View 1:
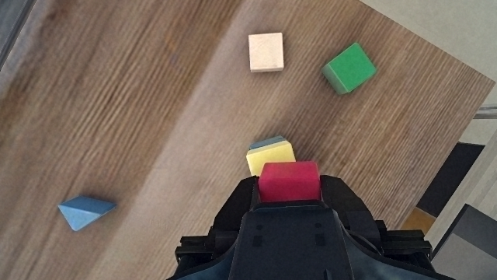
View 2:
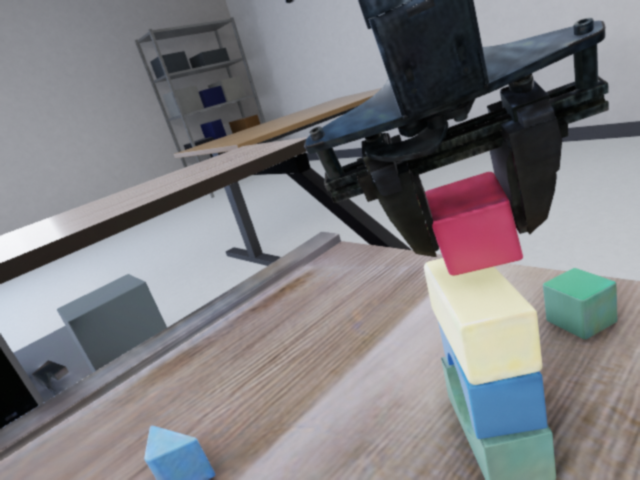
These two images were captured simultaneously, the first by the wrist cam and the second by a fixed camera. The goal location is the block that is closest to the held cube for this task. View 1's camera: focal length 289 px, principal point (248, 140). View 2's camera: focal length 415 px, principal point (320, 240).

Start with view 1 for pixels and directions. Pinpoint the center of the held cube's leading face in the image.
(291, 185)
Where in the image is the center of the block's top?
(280, 194)
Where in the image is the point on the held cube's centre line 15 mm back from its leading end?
(291, 195)
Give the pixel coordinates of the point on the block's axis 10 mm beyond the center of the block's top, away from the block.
(282, 198)
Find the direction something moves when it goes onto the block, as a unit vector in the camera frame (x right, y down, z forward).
[0.04, -0.07, 1.00]
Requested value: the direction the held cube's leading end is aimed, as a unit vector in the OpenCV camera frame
[0.15, -0.24, 0.96]
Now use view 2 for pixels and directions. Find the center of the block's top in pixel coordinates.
(471, 281)
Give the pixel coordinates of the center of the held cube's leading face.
(479, 250)
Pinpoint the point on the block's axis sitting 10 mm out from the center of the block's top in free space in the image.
(467, 261)
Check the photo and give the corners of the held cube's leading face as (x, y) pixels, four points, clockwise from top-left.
(441, 241), (507, 223), (524, 260), (448, 278)
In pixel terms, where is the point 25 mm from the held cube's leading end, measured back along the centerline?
(465, 203)
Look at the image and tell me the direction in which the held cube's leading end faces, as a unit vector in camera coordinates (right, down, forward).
[0.40, 0.80, 0.45]
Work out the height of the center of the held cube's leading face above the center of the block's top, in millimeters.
10.8 mm
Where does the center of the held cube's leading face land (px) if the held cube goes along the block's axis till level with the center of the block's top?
(482, 271)
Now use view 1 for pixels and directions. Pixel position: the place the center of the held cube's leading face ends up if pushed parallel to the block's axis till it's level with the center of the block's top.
(289, 181)
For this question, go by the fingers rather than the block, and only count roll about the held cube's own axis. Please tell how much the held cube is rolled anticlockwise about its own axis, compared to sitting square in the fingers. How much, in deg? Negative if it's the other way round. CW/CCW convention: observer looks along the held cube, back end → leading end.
-2.3
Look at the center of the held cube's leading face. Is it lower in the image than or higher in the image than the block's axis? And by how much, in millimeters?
Higher, 8.3 mm
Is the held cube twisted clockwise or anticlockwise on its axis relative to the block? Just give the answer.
Clockwise
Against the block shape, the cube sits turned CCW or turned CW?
CW
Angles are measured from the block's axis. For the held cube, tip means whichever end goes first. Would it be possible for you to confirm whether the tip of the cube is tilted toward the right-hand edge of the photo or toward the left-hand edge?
It is tilted toward the right-hand edge.
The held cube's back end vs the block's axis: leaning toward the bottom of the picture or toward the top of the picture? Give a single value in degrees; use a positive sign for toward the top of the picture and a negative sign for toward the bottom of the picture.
-9.8
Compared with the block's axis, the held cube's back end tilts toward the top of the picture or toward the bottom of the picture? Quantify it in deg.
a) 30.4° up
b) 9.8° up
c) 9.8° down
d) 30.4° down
c
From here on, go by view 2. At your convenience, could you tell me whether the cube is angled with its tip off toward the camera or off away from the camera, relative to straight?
Away
